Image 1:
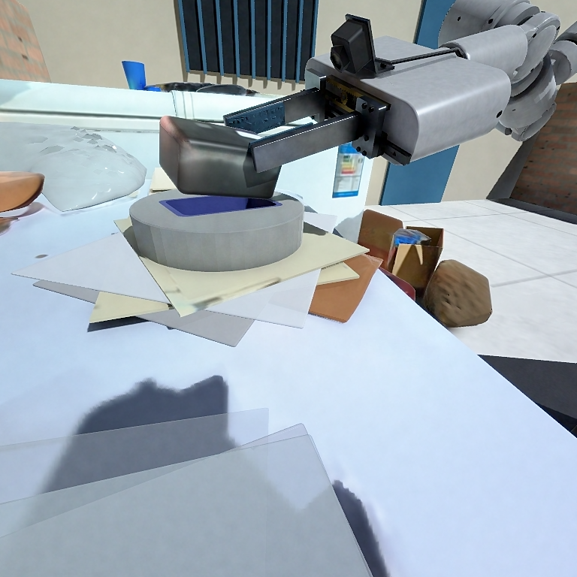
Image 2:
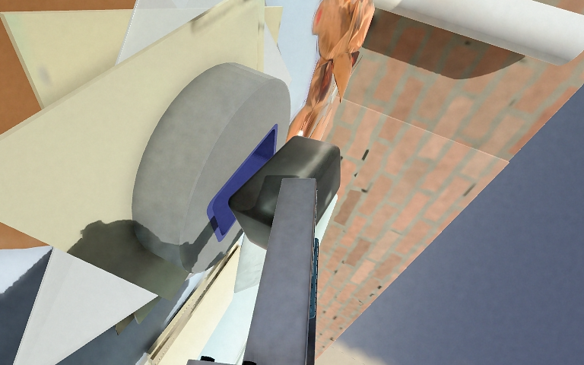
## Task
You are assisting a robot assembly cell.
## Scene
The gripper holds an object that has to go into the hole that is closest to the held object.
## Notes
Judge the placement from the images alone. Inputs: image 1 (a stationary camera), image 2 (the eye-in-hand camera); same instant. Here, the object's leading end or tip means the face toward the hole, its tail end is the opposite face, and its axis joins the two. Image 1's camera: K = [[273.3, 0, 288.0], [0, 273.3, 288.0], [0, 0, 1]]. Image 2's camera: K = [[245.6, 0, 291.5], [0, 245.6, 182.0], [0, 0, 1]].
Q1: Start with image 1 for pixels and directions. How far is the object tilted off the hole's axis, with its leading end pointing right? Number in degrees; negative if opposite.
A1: -13

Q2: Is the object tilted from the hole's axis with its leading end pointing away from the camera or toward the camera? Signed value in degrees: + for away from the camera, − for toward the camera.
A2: 13

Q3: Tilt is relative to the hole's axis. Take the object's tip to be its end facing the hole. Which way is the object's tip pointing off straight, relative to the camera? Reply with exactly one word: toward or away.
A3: away

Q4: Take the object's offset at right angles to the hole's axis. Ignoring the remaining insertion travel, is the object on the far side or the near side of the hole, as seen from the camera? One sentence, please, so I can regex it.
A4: It is on the near side.

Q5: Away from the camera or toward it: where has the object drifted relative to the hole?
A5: Toward it
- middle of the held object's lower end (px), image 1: (218, 185)
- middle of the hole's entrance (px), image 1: (222, 203)
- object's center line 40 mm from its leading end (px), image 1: (225, 135)
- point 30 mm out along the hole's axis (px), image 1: (219, 166)
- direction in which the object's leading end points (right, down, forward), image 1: [-0.31, 0.71, 0.63]
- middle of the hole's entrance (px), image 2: (249, 179)
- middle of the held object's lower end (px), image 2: (270, 183)
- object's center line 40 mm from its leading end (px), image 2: (318, 201)
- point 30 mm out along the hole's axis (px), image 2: (285, 196)
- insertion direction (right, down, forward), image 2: [-0.90, -0.40, 0.14]
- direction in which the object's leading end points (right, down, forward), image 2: [-0.85, -0.30, 0.44]
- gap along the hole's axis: 16 mm
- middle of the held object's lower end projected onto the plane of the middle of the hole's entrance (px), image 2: (251, 175)
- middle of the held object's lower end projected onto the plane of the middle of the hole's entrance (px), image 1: (219, 203)
